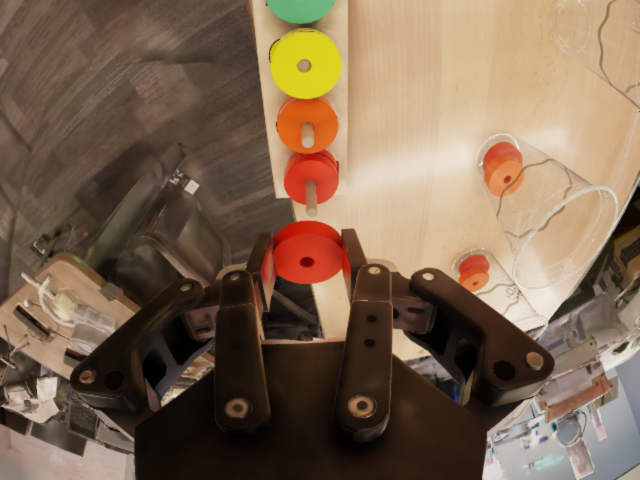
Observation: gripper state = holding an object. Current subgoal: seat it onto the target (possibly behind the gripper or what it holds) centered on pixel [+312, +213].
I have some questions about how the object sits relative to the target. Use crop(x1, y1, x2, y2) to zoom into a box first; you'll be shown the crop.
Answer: crop(260, 190, 370, 300)
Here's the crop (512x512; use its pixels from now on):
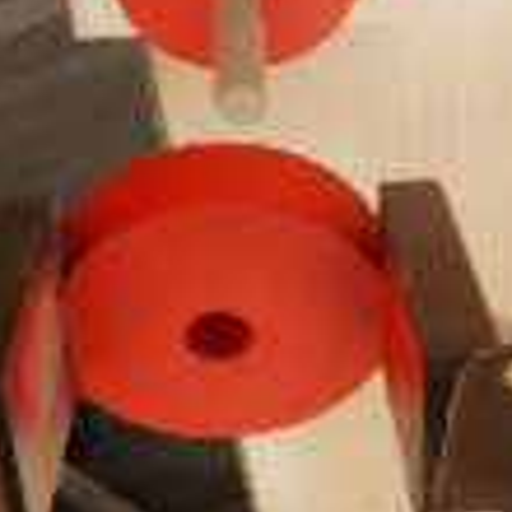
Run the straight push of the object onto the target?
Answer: No. Move the object 3.5 mm to the right and 1.6 mm away from the viewer. Then guide it straight on.
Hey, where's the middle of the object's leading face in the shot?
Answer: [221, 265]
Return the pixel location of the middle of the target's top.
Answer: [242, 108]
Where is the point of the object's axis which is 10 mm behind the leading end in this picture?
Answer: [223, 332]
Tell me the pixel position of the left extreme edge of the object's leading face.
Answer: [57, 273]
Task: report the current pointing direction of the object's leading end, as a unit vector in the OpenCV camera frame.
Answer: [-0.05, -0.69, 0.72]
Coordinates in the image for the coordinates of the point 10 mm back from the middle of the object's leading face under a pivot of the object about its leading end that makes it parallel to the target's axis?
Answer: [224, 332]
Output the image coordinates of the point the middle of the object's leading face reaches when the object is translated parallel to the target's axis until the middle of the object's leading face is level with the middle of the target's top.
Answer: [214, 100]
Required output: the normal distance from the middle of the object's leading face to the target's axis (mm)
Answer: 3.9 mm
